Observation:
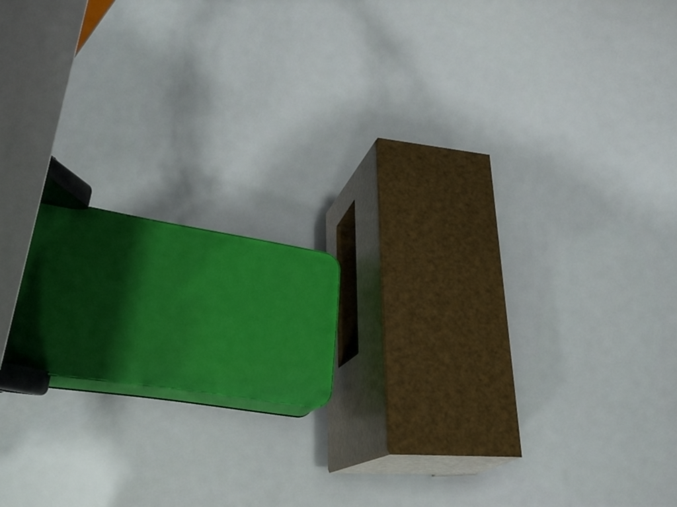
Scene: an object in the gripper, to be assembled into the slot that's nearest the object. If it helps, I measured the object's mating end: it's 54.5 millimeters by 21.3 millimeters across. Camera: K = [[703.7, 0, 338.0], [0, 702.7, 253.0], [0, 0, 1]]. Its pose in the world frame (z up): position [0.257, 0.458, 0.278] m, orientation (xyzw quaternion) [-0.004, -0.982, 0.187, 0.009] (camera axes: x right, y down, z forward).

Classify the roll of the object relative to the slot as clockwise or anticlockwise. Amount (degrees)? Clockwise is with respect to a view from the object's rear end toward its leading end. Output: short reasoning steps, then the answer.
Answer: Across its leading end, its midline runs from (322, 407) to (332, 271)
Matched to the slot, that would run from (322, 407) to (332, 271)
So it's rolled about 0°
Answer: 0 degrees

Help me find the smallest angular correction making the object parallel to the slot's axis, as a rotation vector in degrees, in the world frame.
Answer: [-1, 1, 4]

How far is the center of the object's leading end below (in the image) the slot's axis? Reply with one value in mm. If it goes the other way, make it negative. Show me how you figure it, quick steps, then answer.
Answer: Leading end at (327, 337), slot at (346, 283)
Gap along the axis ≈ 4.9 mm
Pushed straight in, it lands at (341, 338)
Its miss has a component of 54.8 px toward the bottom of the picture
Scale that way ≈ 2.85 px/mm
Offset = 54.8 / 2.85 = 19.2 mm
Answer: 19.2

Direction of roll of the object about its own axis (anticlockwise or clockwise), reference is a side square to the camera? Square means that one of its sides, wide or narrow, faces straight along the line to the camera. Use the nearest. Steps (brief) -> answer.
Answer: Across its leading end, its midline runs from (322, 407) to (332, 271)
Square to the camera, that would run from (316, 408) to (338, 267)
So it's rolled about 17° anticlockwise
Answer: anticlockwise

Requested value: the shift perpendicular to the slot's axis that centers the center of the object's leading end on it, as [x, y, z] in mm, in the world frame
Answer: [-1.9, -18.0, 6.4]

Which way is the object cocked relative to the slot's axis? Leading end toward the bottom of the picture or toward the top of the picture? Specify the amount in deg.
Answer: down, 5 degrees
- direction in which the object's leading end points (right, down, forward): [0.95, 0.18, 0.27]
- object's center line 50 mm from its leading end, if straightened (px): (182, 327)
